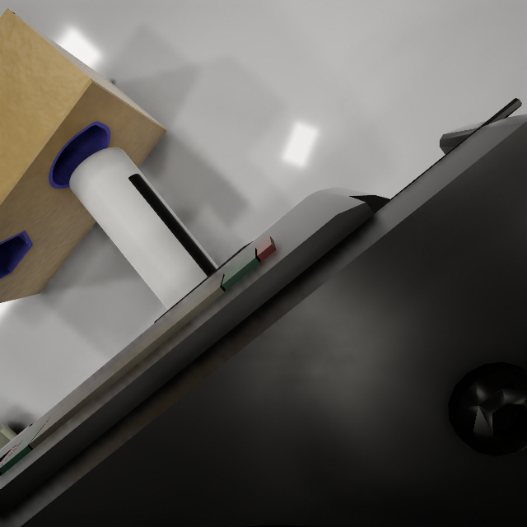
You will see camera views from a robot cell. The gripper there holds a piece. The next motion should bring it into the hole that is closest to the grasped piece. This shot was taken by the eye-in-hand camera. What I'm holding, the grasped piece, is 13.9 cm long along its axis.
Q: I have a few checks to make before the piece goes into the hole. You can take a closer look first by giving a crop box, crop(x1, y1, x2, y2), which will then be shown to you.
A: crop(20, 80, 270, 330)
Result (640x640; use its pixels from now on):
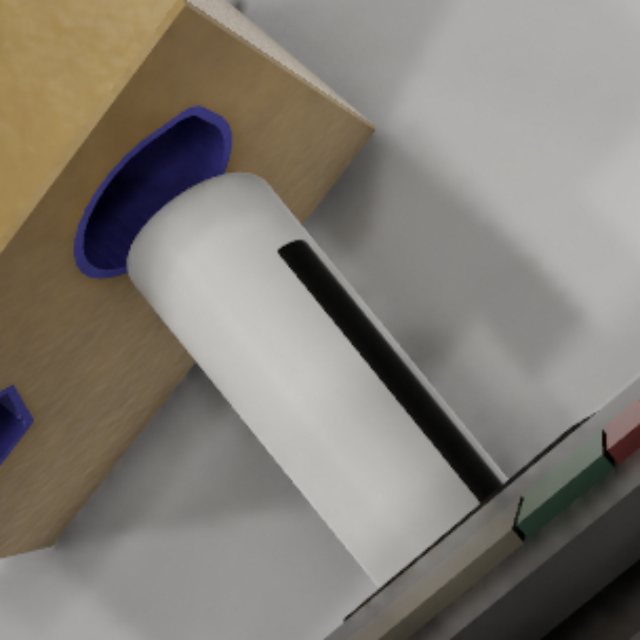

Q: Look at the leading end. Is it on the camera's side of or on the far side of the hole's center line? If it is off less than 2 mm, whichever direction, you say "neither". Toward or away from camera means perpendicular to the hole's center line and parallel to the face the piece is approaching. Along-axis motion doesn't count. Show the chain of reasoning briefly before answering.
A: Leading end at [191, 220], hole at [157, 194]
Gap along the axis ≈ 2.8 mm
Pushed straight in, it lands at [170, 203]
Its miss has a component of 15.7 px away from the camera
Scale that way ≈ 4.43 px/mm
Offset = 15.7 / 4.43 = 3.5 mm
Final answer: far side

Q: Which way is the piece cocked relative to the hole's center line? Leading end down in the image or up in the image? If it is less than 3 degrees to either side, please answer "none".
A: up

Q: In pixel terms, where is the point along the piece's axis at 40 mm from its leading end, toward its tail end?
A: [436, 523]

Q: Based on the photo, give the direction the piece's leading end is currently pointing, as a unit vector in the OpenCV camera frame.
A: [-0.63, -0.77, 0.03]

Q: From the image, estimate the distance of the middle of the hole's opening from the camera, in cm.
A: 13.6 cm
